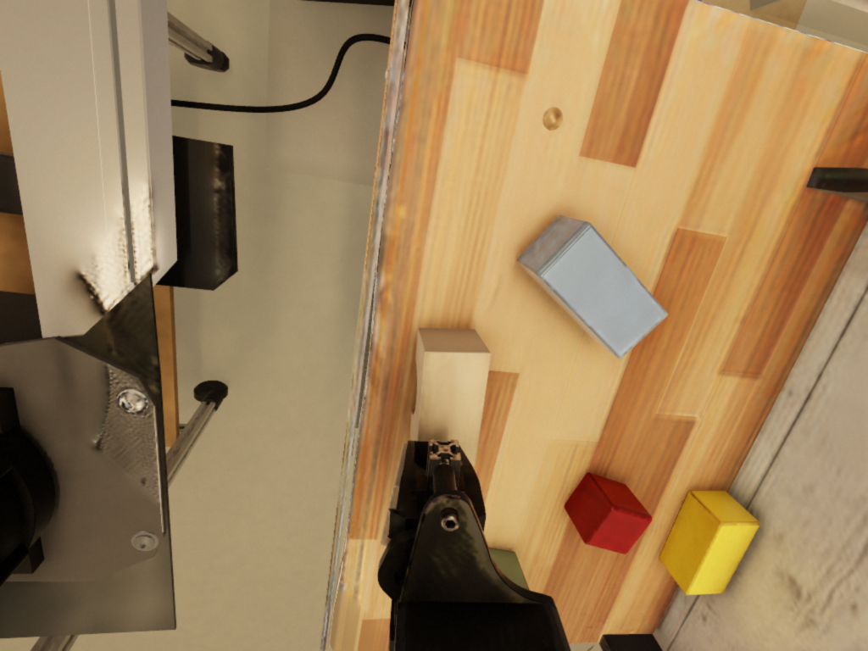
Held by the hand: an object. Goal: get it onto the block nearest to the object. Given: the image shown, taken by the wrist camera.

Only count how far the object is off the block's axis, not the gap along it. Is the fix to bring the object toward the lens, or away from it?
Toward the lens, 25.4 mm.
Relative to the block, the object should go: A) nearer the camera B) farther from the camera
A
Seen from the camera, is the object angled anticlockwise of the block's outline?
No
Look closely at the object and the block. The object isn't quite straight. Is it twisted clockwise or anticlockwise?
clockwise
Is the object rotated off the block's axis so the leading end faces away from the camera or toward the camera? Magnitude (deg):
away, 5.5°
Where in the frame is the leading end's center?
(427, 475)
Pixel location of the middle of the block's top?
(451, 413)
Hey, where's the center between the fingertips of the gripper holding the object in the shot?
(426, 486)
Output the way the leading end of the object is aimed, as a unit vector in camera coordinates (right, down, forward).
[0.04, -0.31, 0.95]
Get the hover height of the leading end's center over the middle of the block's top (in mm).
6.0 mm
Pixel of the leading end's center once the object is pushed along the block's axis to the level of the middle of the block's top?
(426, 467)
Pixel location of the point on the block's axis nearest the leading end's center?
(454, 421)
